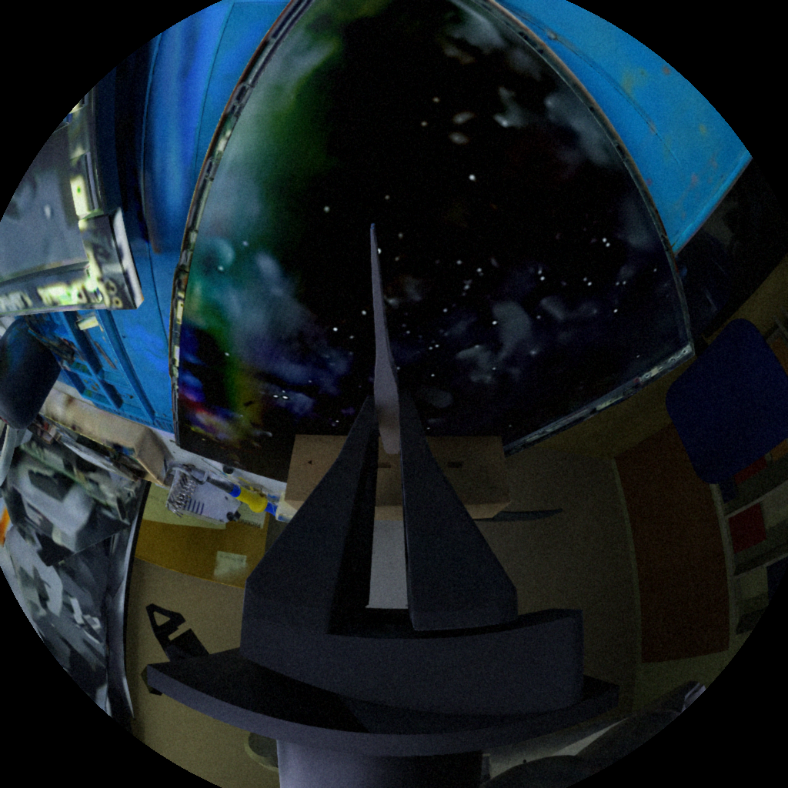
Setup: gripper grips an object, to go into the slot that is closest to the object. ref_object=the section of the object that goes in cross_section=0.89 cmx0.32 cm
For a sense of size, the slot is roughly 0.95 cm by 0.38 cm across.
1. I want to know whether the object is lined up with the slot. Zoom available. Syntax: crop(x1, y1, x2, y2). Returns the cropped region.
crop(340, 400, 440, 500)
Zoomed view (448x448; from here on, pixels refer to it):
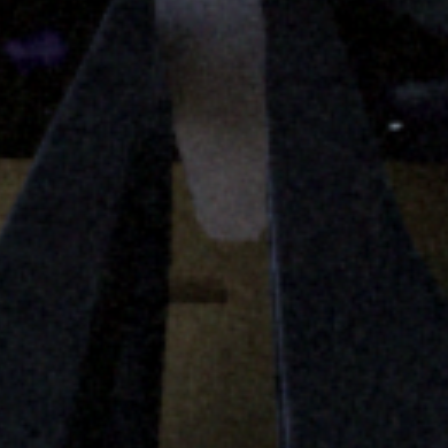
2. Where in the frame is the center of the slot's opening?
(187, 289)
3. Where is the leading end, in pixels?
(234, 230)
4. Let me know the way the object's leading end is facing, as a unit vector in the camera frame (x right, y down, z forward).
[0.03, 0.49, 0.87]
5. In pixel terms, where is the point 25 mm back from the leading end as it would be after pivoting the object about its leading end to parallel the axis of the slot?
(229, 128)
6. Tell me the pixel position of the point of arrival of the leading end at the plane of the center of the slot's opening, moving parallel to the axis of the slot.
(236, 265)
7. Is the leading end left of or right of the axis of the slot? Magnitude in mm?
6 mm right
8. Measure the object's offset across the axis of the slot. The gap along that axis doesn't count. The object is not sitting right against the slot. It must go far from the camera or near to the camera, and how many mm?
Near to the camera, by 3 mm.
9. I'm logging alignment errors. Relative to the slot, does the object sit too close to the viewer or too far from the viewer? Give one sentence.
It sits too far from the viewer.
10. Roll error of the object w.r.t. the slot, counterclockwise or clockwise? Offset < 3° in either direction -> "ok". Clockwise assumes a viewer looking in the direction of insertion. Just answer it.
ok
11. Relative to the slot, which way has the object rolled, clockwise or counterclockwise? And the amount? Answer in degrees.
0°
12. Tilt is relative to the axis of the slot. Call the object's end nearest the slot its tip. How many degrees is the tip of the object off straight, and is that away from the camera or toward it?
6°, away from the camera
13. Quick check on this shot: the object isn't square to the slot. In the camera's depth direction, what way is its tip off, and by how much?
Away from the camera, 6°
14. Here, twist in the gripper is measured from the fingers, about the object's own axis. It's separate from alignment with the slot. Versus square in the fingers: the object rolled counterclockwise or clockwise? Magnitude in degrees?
0°
